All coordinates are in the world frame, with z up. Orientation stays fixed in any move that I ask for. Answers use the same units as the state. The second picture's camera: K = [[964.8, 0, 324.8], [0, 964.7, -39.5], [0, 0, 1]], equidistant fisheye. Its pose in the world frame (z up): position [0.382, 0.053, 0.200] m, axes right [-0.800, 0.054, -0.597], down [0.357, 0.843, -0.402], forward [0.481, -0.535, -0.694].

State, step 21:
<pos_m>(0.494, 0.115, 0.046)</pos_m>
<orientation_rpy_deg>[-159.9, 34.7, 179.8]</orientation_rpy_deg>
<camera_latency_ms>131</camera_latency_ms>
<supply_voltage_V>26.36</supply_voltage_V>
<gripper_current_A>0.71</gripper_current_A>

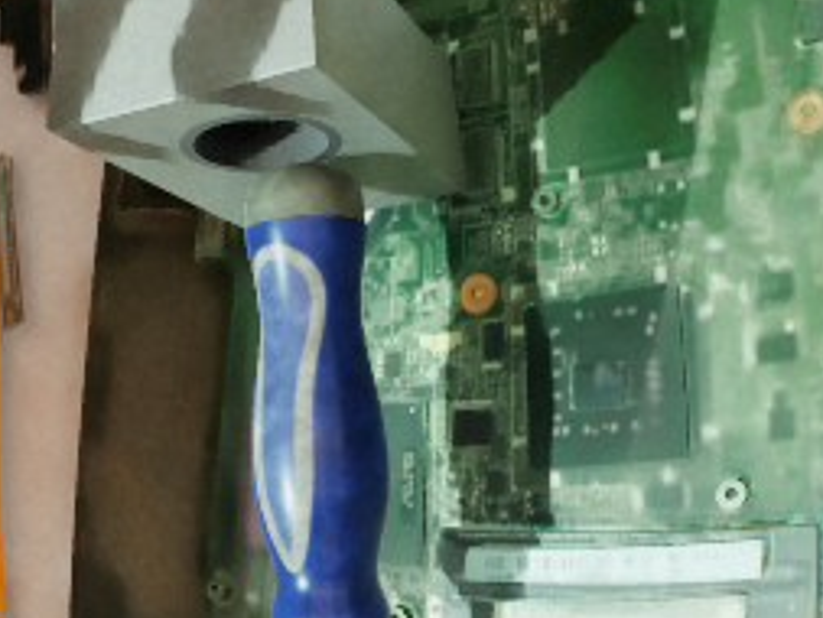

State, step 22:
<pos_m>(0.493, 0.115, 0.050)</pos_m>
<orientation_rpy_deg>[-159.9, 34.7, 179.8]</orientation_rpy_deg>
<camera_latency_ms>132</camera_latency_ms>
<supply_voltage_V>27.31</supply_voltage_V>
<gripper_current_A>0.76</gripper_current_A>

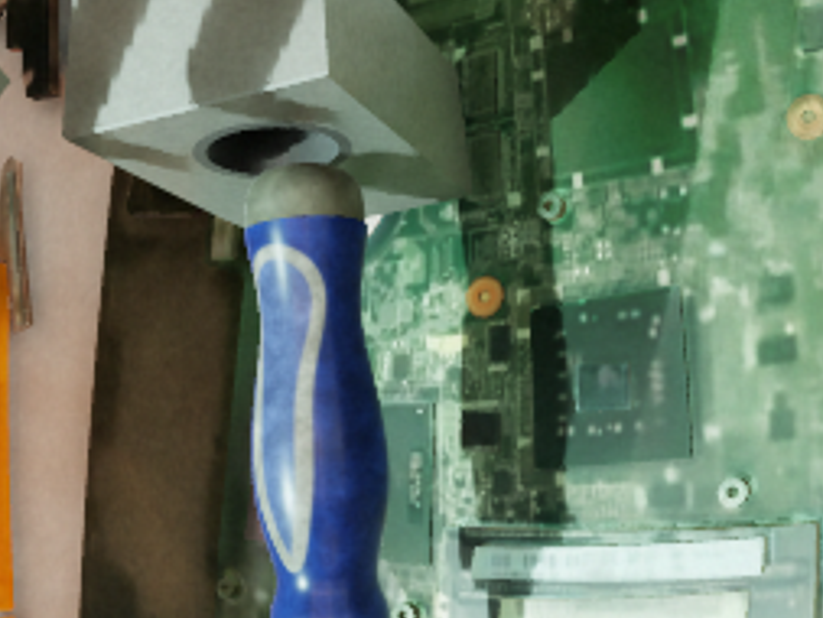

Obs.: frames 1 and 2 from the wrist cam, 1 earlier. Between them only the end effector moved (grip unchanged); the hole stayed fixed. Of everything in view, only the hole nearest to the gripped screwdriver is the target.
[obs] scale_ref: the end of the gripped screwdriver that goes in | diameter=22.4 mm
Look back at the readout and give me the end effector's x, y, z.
(0.493, 0.115, 0.050)
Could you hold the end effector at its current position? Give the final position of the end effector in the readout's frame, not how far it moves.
(0.493, 0.115, 0.050)
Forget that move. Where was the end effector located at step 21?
(0.494, 0.115, 0.046)
